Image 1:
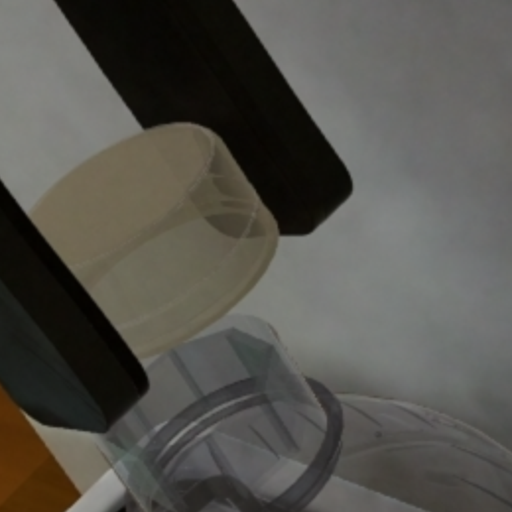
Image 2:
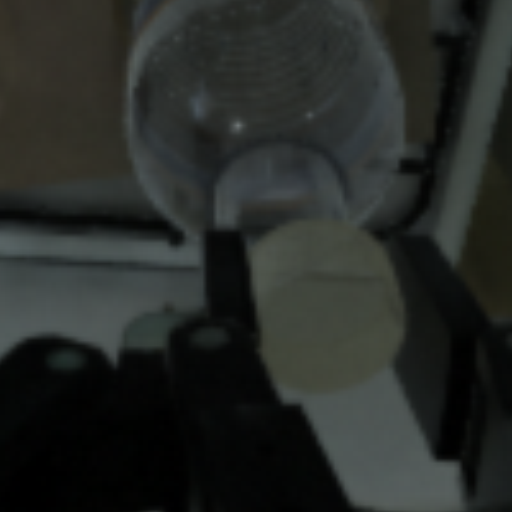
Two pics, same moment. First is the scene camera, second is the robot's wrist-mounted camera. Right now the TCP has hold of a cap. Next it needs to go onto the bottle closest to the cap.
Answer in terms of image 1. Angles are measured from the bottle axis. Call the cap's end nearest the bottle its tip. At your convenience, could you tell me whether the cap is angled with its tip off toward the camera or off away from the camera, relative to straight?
Toward
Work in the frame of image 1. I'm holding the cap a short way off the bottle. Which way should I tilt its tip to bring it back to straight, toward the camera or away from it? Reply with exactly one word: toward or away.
away
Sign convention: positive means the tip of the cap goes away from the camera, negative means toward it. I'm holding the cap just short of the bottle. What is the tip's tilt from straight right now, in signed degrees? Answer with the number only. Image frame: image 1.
-2
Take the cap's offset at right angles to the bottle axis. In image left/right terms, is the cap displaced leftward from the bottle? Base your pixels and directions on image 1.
No
